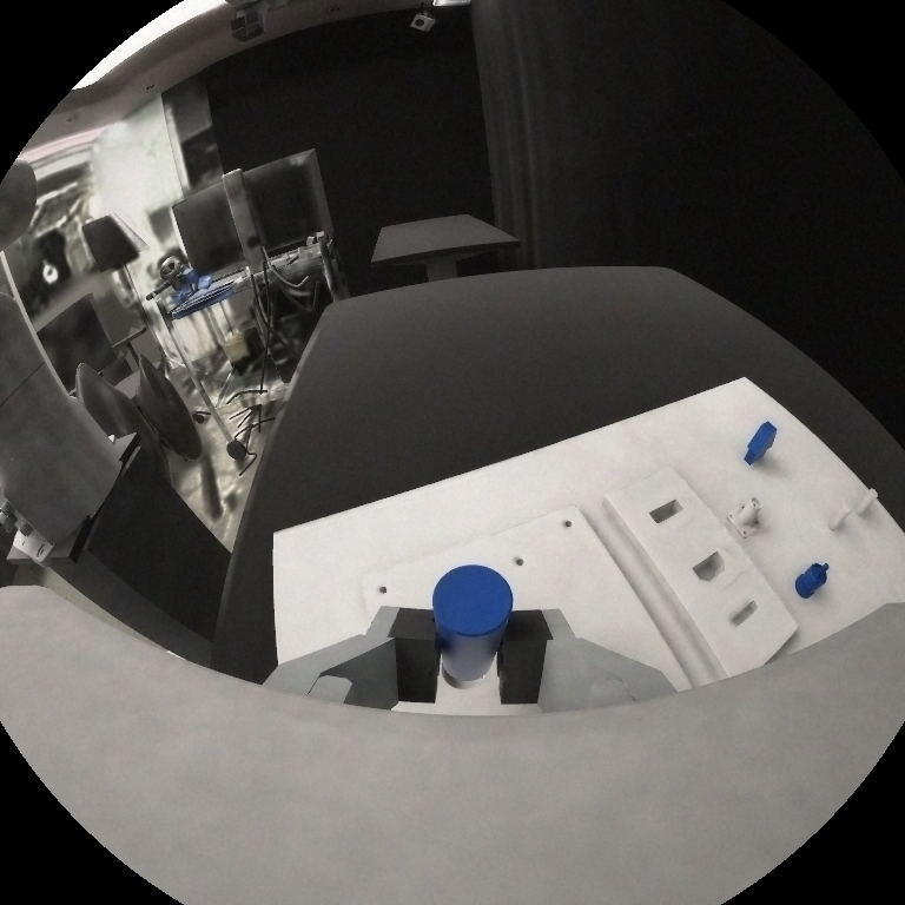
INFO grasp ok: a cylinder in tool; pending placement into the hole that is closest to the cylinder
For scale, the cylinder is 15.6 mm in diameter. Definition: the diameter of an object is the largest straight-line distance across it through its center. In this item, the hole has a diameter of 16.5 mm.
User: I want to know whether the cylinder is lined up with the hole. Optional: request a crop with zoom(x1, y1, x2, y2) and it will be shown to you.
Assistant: zoom(400, 590, 540, 730)
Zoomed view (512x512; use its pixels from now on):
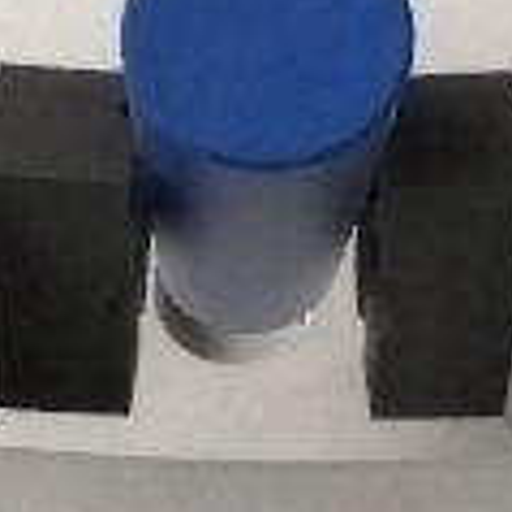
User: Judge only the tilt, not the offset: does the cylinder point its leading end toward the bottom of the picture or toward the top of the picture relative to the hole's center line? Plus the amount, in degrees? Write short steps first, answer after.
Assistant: Leading end at (248, 248)
30 mm back along its center line: (258, 141)
If it were straight, that would be at (209, 140)
The difference has a component of 2.8 px toward the bottom of the picture
At about 14.22 px/mm, that's 2.8 / 14.22 = 0.2 mm
Its rear end leans asin(0.2 / 30) = 0° that way
Answer: 0°
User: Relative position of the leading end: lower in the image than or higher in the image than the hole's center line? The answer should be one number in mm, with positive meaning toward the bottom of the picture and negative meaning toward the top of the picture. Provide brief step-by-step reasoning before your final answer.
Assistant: Leading end at (248, 248), hole at (234, 288)
Gap along the axis ≈ 27.7 mm
Pushed straight in, it lands at (270, 309)
Its miss has a component of 23.0 px toward the bottom of the picture
Scale that way ≈ 9.01 px/mm
Offset = 23.0 / 9.01 = 2.6 mm
Answer: 2.6
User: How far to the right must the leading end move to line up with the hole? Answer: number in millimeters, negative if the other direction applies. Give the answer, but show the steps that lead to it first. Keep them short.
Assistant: Leading end at (248, 248), hole at (234, 288)
Gap along the axis ≈ 27.7 mm
Pushed straight in, it lands at (270, 309)
Its miss has a component of 35.6 px to the right
Scale that way ≈ 9.68 px/mm
Offset = 35.6 / 9.68 = 3.7 mm
Answer: -3.7
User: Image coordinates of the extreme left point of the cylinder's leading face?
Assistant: (155, 249)
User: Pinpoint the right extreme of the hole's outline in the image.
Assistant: (315, 284)
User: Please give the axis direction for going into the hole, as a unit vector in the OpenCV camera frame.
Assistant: [0.12, 0.72, 0.68]
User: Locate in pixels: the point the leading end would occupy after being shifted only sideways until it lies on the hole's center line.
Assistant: (204, 222)
